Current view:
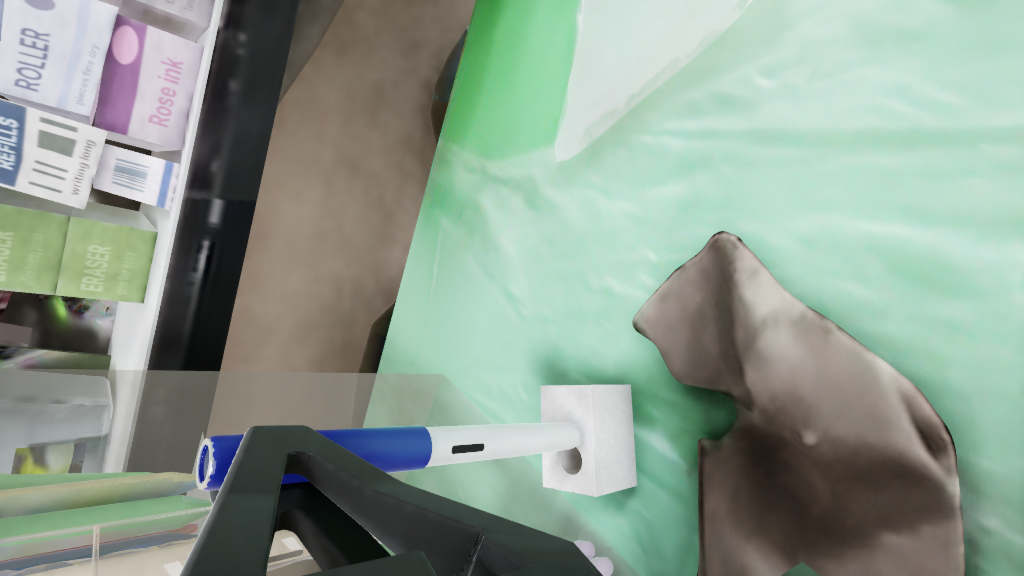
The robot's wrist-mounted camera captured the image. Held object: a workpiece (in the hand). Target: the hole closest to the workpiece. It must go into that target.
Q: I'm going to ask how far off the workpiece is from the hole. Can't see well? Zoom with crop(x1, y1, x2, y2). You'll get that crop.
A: crop(480, 370, 610, 500)
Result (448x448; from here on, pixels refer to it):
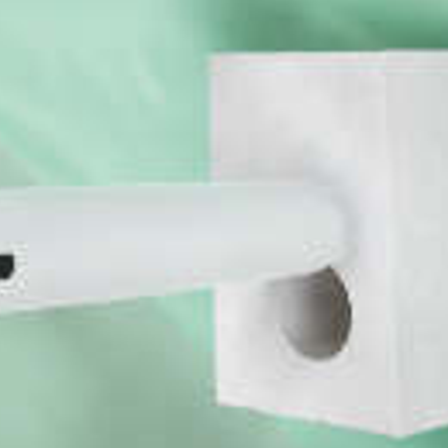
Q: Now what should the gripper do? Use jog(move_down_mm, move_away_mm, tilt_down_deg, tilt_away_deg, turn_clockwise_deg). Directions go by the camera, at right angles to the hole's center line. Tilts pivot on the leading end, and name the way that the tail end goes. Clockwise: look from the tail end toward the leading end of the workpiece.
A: jog(9.5, 6.0, 1, 2, 0)
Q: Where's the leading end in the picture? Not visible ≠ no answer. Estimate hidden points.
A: (328, 225)
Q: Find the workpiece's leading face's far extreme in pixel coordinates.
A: (299, 229)
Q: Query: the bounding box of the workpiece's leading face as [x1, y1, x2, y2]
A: [299, 186, 358, 263]
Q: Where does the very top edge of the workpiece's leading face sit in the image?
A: (322, 186)
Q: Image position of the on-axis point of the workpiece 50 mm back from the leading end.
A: (34, 247)
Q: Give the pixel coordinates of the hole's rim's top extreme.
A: (304, 257)
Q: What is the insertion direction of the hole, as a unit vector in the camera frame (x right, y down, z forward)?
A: [0.72, 0.13, 0.68]
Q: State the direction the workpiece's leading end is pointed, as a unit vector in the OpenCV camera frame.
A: [0.70, 0.17, 0.70]
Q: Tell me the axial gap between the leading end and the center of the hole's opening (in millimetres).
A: 1.4 mm
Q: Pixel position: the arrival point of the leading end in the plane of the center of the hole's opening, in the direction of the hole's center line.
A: (336, 224)
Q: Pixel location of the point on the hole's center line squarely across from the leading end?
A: (306, 310)
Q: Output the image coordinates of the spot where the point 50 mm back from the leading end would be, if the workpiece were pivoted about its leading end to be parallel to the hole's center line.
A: (22, 261)
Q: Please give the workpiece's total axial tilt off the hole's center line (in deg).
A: 3°
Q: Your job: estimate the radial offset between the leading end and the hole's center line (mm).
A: 11.2 mm
